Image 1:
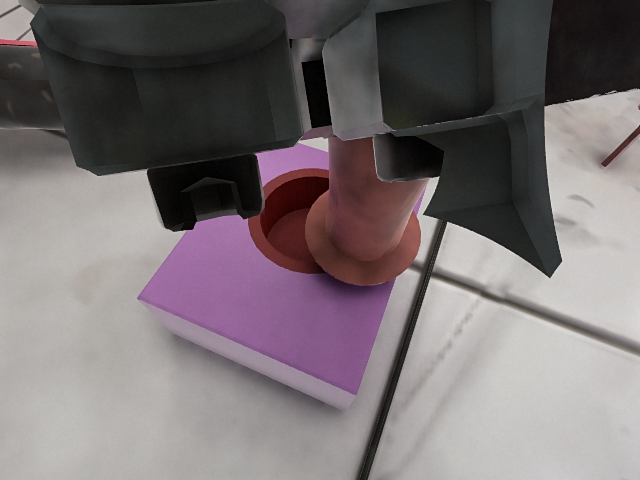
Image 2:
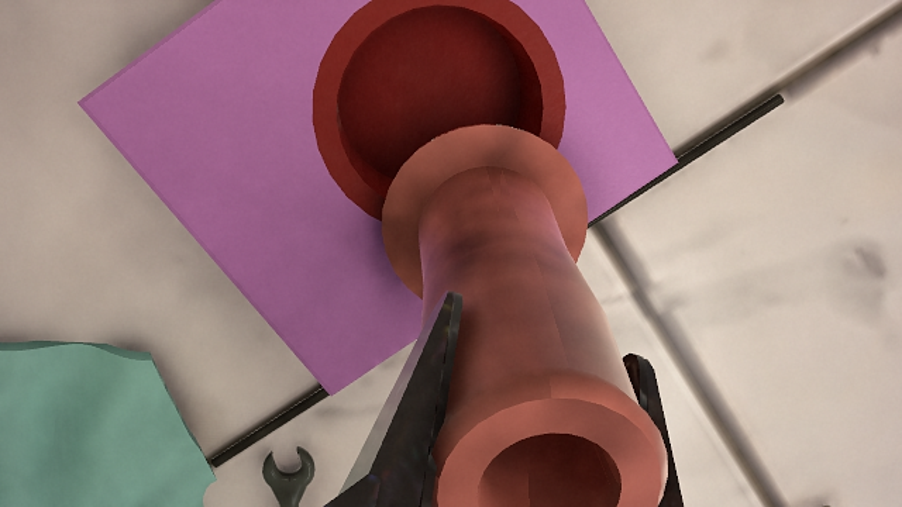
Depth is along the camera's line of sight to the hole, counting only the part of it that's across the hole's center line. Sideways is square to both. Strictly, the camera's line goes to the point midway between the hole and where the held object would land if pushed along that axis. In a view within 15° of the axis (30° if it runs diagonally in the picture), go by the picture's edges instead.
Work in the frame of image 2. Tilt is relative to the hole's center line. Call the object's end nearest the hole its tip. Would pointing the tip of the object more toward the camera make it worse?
Yes
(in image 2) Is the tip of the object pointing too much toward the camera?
Yes
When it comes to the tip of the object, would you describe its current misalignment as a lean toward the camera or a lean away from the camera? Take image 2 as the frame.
Toward
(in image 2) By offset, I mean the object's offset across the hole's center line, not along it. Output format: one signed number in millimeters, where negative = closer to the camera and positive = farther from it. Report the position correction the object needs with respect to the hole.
-22.6
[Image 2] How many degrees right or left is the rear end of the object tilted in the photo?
5.9° left.
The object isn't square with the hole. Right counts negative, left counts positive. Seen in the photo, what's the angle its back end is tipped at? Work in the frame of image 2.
5.9°
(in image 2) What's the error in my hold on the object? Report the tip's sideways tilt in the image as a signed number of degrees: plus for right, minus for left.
5.9°
